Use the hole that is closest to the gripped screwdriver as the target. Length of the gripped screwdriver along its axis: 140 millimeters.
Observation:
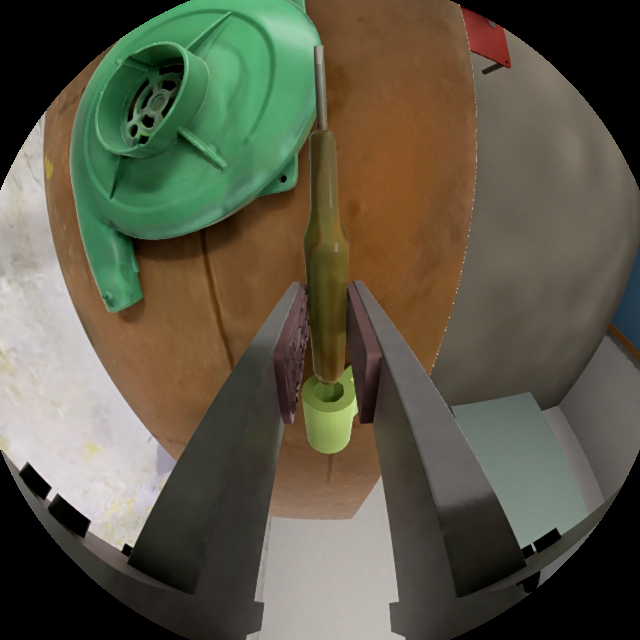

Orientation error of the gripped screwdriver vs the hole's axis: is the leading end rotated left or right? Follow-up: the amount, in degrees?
right, 1°
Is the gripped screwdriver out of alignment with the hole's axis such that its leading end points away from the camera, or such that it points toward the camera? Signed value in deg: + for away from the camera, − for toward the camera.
1
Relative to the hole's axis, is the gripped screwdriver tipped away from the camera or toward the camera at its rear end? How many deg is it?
toward, 1°
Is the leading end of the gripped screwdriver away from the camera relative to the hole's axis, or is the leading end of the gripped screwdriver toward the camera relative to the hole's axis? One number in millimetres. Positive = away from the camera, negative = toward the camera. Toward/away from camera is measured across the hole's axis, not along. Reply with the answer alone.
-1.6
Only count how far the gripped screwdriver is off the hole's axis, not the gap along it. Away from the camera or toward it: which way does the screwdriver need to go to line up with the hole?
away
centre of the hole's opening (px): (328, 390)
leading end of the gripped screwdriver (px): (328, 379)
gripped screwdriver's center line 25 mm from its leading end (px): (328, 341)
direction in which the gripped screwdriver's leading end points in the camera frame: [0.04, 0.82, 0.57]
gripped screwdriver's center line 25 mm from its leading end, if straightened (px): (328, 340)
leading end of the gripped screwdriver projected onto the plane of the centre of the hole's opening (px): (328, 392)
